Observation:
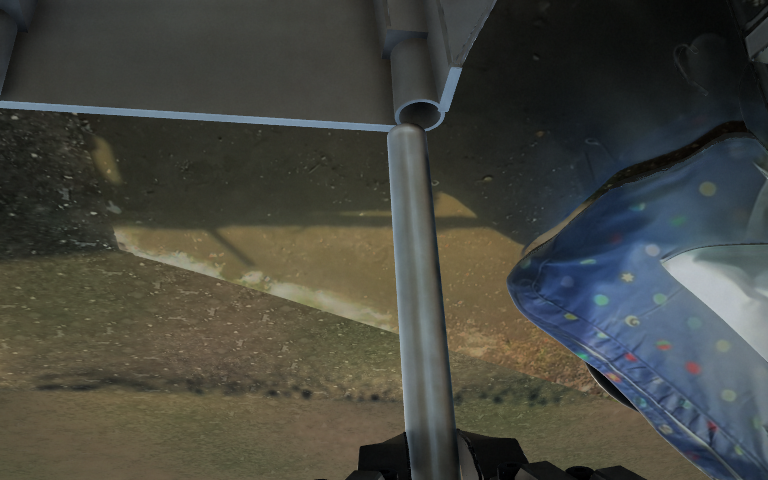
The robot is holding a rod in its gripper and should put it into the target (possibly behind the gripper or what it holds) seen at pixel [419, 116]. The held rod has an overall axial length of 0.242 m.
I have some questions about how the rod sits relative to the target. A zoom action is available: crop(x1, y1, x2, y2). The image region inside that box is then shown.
crop(320, 40, 520, 240)
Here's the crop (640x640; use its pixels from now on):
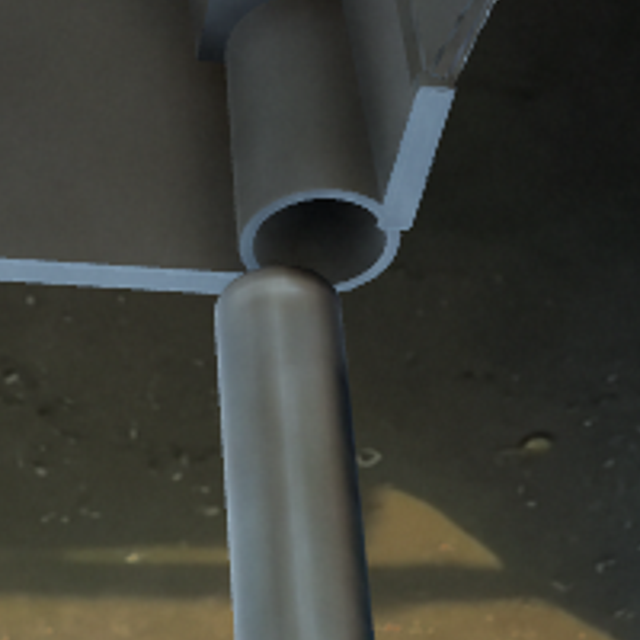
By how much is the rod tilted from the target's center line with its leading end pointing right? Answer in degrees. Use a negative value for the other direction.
0
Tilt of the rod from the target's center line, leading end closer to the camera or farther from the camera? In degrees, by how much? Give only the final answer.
4 deg farther
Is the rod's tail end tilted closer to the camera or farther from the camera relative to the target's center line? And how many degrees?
4 deg closer
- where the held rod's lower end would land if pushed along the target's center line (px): (274, 261)
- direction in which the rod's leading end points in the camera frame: [-0.04, -0.81, 0.59]
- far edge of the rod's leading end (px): (281, 350)
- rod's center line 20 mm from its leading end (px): (288, 444)
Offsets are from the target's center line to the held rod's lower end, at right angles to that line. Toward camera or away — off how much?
2 mm away from the camera.
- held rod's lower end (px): (277, 308)
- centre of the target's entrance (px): (319, 244)
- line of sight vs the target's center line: 50 deg
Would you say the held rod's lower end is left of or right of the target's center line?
left
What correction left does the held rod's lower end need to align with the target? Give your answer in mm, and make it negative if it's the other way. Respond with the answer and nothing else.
-5
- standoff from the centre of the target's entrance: 7 mm
